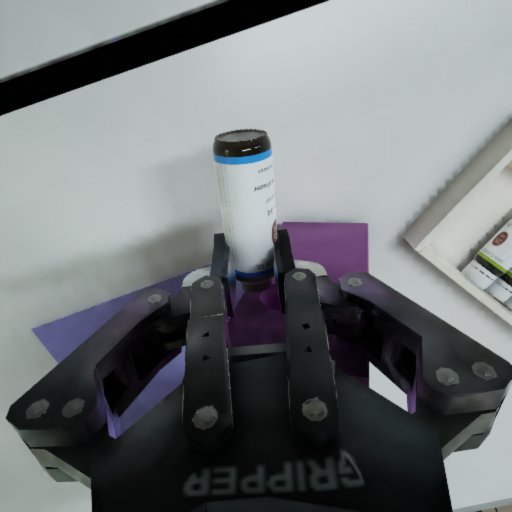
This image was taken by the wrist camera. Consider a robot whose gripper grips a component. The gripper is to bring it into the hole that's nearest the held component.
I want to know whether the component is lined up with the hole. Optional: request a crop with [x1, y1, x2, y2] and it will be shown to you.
[140, 50, 420, 330]
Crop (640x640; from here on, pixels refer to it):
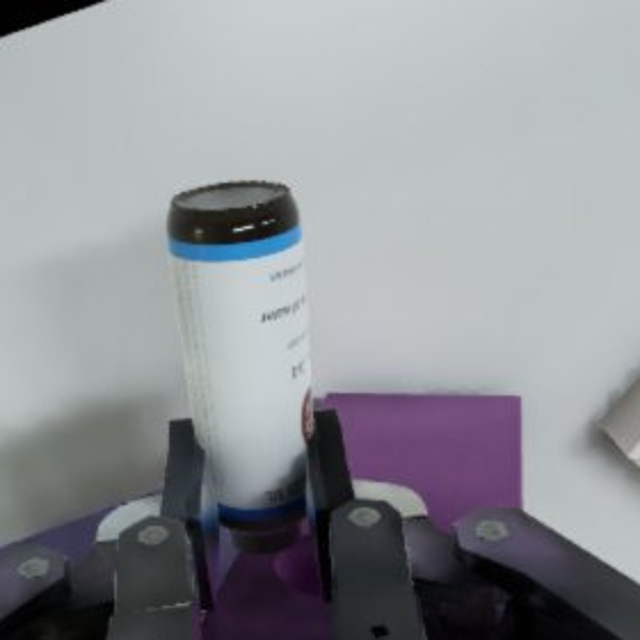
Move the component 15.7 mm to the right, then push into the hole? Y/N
No. Tilt the component's tail end 5.6° away from the viewer, pivoting on its leading end. Then make that move, and push it straight in.
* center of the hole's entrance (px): [339, 560]
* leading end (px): [265, 532]
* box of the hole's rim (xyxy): [275, 528, 404, 597]
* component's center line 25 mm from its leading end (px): [254, 430]
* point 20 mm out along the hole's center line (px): [334, 479]
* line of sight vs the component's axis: 54.7°
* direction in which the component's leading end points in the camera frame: [0.08, 0.85, 0.52]
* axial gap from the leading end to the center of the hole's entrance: 9.0 mm
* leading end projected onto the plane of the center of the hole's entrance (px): [268, 567]
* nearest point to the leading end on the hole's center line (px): [337, 525]
